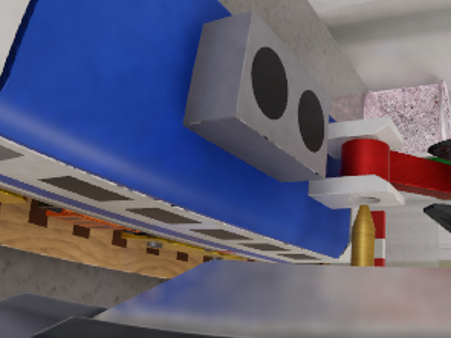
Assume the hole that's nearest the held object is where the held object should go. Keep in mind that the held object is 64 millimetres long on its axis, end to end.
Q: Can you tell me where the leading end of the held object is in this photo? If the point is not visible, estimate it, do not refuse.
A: (364, 205)

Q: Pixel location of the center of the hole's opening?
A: (364, 199)

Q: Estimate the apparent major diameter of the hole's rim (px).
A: 28

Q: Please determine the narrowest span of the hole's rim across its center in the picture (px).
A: 6

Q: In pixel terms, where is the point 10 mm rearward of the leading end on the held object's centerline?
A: (363, 234)

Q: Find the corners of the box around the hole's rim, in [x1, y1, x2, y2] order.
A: [350, 196, 378, 203]

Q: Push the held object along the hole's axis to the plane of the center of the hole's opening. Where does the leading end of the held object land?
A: (364, 197)

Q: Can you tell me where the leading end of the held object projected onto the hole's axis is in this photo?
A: (364, 208)

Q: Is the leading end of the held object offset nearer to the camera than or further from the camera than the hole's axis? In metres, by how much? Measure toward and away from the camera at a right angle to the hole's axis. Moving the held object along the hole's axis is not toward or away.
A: Can't tell exactly from this view: somewhere between 0.0110 m nearer and 0.0000 m. A closer look or another angle would help.
